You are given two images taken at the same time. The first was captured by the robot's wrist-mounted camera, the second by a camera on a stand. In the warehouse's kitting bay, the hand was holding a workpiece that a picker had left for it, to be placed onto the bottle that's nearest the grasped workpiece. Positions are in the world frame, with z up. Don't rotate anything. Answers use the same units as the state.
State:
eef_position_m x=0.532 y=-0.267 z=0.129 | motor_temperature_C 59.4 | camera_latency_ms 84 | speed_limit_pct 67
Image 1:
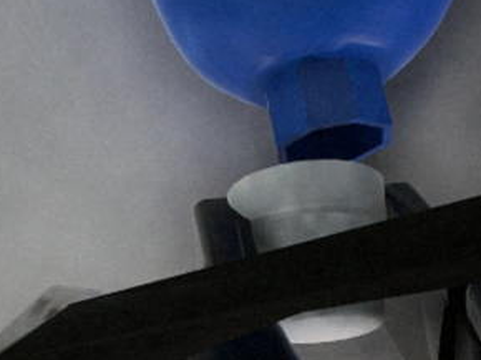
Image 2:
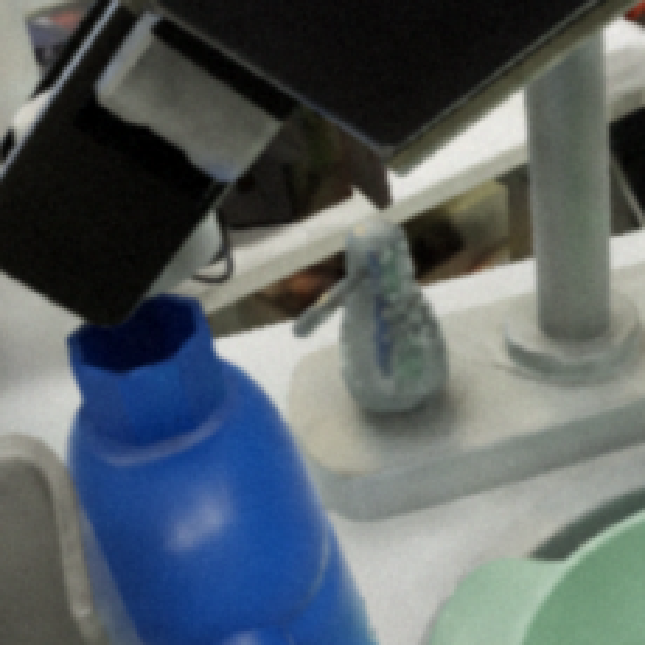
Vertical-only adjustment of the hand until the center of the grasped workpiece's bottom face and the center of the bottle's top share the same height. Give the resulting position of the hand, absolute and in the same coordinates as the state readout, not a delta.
x=0.532 y=-0.267 z=0.122
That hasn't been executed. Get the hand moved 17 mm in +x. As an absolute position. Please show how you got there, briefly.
Now at x=0.532 y=-0.267 z=0.129
Move by x=0.017 y=0.000 z=0.000
x: 0.532 + 0.017 = 0.549
y: -0.267 + 0.000 = -0.267
z: 0.129 + 0.000 = 0.129
Final answer: x=0.549 y=-0.267 z=0.129
